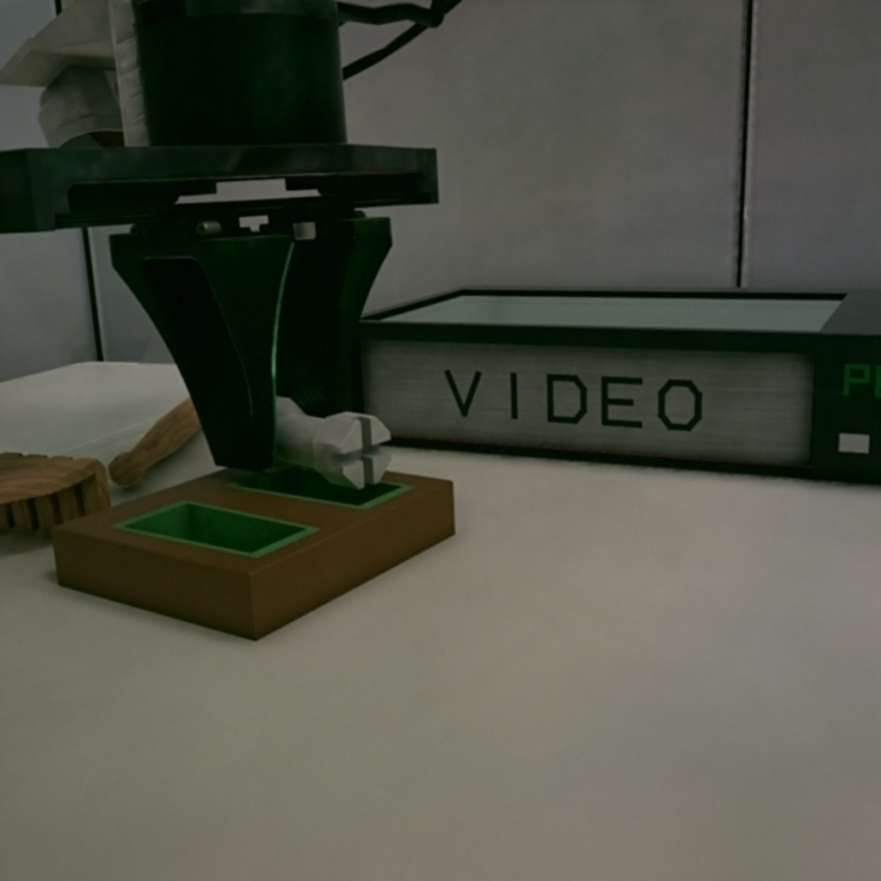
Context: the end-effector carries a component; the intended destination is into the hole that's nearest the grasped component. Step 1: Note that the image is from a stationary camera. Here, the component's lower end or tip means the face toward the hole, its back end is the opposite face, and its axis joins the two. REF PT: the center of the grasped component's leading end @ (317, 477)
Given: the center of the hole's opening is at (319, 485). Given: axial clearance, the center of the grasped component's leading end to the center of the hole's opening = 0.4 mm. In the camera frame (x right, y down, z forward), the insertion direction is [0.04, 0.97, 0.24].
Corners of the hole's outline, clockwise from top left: (236, 485), (287, 467), (405, 485), (356, 506)
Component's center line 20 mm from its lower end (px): (312, 413)
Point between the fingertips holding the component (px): (273, 454)
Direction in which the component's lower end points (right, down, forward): [0.04, 0.97, 0.25]
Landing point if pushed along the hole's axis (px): (317, 478)

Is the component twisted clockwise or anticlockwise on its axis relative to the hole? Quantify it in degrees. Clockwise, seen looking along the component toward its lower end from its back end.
Clockwise, 7°

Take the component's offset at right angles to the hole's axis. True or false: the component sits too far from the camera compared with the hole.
True

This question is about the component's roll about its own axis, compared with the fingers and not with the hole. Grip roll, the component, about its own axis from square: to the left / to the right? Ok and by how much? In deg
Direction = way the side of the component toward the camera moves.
Left, 7°
